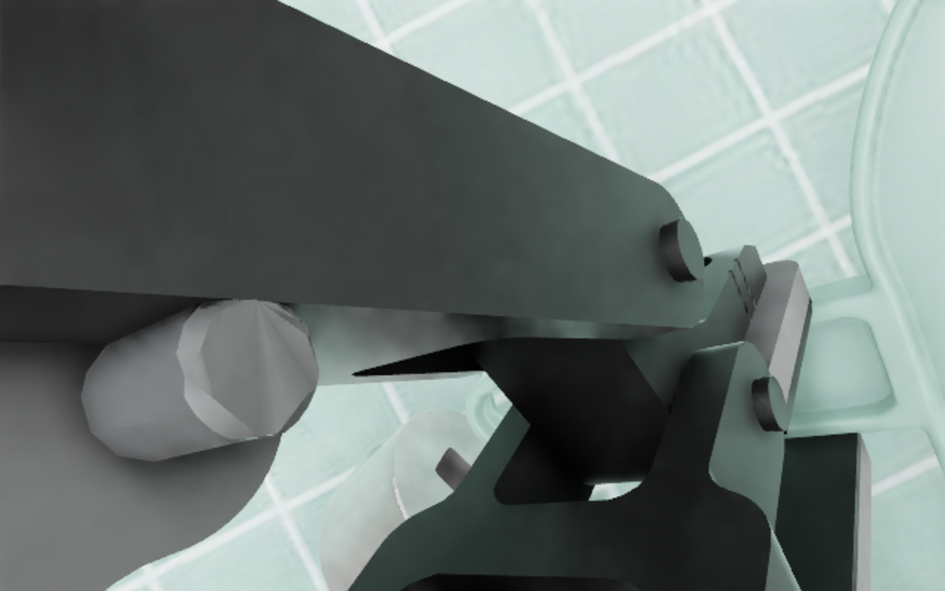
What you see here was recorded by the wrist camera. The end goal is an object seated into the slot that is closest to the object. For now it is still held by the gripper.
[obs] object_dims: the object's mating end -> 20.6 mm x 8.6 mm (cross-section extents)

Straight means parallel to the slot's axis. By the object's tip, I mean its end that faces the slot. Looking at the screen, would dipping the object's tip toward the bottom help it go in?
Yes

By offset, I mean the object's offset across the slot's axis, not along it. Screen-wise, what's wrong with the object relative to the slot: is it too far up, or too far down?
It's too far up on the screen.

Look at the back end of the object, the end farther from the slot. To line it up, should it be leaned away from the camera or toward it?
Away

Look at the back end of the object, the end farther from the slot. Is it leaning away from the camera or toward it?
Toward it
